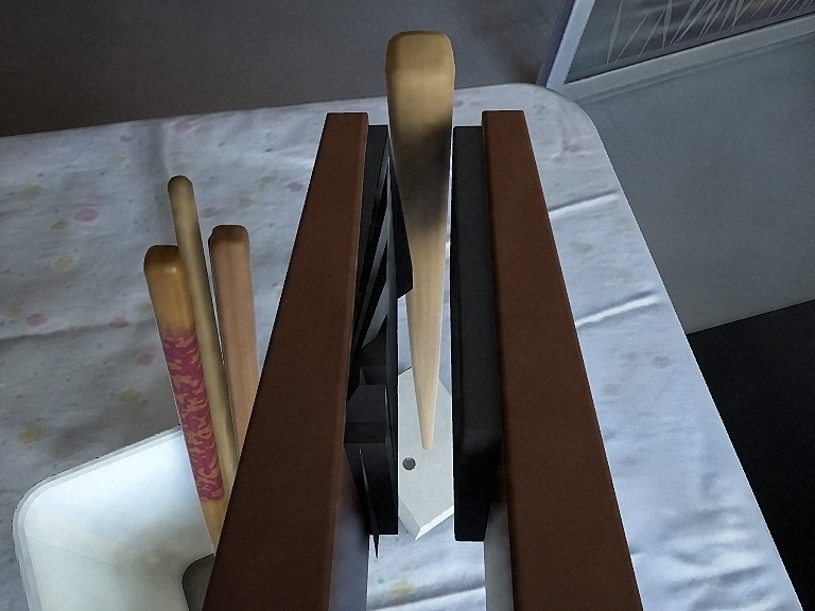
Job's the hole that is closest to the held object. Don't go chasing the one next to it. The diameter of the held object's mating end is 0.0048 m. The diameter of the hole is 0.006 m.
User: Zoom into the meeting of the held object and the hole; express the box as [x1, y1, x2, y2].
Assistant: [360, 400, 470, 510]
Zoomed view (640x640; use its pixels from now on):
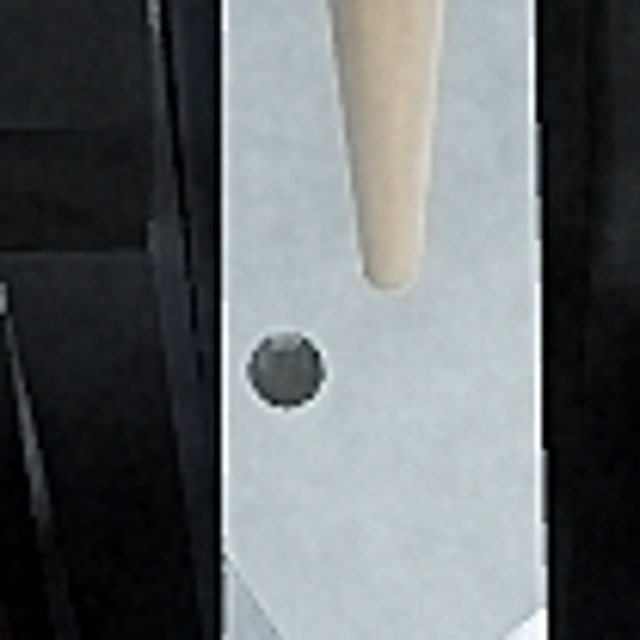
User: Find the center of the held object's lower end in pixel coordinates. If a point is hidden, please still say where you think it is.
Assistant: (391, 266)
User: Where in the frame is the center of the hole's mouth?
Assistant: (286, 370)
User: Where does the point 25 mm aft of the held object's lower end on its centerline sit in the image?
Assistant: (390, 209)
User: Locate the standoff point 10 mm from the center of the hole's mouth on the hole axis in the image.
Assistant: (295, 338)
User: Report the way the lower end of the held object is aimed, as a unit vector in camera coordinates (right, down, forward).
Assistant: [0.03, 0.35, 0.94]
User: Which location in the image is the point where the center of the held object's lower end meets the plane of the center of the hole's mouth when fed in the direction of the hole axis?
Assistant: (369, 327)
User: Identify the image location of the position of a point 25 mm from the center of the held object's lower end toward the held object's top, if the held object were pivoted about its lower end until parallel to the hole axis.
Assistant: (426, 171)
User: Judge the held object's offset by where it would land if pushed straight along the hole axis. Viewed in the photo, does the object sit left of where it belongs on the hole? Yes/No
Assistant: No
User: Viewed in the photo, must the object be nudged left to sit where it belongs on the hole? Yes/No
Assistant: Yes
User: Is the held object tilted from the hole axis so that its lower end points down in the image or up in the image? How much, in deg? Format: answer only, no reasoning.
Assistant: 6 degrees up
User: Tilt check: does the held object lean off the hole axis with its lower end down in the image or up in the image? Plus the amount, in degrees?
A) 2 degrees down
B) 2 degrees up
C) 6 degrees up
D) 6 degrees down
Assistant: C
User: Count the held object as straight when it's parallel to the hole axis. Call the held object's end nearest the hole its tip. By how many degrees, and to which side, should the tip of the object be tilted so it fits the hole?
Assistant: 6° to the left
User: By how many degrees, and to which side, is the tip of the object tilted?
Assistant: 6° to the right
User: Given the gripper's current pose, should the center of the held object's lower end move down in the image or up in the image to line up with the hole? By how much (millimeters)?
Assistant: 3.5 mm down
